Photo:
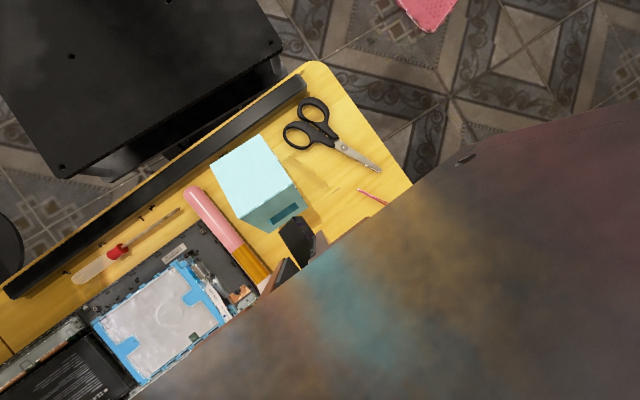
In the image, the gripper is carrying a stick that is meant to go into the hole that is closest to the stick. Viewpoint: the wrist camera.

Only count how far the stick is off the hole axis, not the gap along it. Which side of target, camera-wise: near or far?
Near.
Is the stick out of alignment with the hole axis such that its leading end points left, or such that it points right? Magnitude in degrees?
Left, 1°
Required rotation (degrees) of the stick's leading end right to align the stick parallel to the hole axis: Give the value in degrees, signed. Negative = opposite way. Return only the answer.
1
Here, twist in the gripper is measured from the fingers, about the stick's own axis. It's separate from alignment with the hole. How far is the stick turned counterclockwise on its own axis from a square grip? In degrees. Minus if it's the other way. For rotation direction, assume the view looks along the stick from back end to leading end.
24
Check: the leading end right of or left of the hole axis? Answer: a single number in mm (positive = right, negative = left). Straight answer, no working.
-0.2
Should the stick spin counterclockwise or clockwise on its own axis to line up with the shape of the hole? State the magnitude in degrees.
Clockwise, 31°
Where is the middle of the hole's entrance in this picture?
(283, 214)
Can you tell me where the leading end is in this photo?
(289, 223)
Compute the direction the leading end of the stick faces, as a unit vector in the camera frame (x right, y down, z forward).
[-0.56, -0.76, 0.34]
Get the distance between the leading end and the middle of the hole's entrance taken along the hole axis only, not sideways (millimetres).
10.5 mm
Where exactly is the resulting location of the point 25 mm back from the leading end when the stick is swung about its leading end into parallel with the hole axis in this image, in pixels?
(308, 254)
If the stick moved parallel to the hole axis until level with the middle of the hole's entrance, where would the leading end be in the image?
(281, 211)
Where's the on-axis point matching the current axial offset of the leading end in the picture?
(290, 225)
